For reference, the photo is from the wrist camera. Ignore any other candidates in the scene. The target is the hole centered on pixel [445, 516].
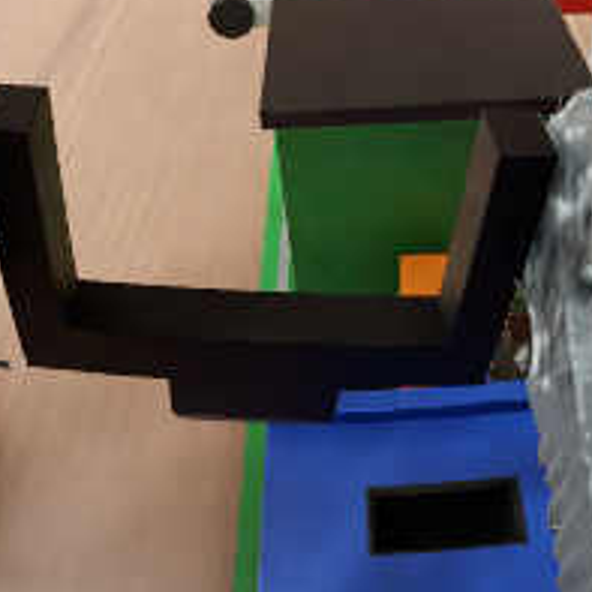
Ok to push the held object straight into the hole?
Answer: No. Swing the held object's upper end 8° left and 4° toward the camera, pivoting on its leading end. Shift the held object 25 mm right and 5 mm toward the camera. Then slide it straight in.
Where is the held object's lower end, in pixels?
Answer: (254, 403)
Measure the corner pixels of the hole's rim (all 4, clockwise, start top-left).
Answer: (373, 492), (512, 482), (520, 537), (375, 549)
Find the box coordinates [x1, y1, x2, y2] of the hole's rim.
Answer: [373, 482, 520, 549]
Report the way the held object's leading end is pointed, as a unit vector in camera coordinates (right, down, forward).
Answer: [-0.08, 0.85, 0.52]
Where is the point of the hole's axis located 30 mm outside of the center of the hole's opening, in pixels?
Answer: (461, 419)
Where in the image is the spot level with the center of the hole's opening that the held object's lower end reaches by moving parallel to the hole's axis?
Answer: (278, 498)
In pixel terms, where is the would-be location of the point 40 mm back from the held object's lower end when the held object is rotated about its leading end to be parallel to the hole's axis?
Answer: (199, 163)
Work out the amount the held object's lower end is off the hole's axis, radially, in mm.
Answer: 26 mm
